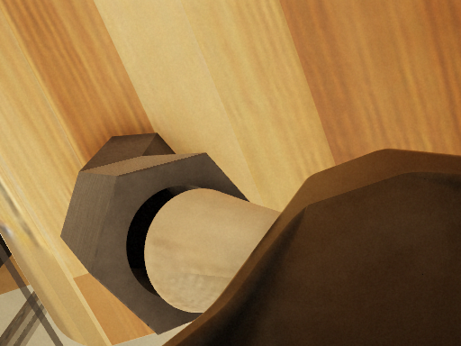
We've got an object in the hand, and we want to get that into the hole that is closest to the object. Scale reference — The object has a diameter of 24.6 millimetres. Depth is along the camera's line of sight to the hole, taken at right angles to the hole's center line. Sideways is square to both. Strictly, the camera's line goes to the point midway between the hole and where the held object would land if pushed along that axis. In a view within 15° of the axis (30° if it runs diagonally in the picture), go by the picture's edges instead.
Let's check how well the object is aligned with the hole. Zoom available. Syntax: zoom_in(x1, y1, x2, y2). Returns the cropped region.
zoom_in(70, 96, 320, 346)
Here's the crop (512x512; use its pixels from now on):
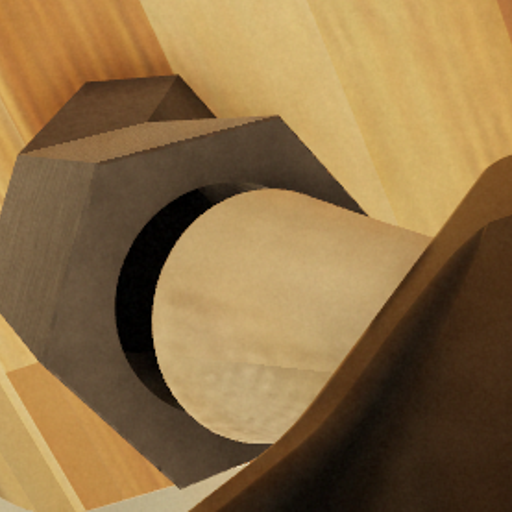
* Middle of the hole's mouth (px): (232, 299)
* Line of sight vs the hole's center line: 21°
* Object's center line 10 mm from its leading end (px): (318, 322)
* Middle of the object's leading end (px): (268, 314)
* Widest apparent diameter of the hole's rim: 239 px
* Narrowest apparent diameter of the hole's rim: 219 px
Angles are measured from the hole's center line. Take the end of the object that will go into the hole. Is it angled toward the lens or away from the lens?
Toward the lens
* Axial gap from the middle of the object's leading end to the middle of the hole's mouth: 10 mm
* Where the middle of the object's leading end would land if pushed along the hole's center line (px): (235, 299)
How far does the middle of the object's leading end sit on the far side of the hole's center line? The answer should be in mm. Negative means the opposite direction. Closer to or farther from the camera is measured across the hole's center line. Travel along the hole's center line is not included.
0
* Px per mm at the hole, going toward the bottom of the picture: 9.4
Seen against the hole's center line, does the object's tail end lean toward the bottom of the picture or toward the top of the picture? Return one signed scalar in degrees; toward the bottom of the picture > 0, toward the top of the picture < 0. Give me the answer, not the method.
-6
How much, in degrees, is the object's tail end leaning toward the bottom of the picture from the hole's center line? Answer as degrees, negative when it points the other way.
-6
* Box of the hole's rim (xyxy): [114, 182, 338, 417]
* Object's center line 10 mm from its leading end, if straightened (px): (309, 331)
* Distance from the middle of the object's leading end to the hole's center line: 0 mm
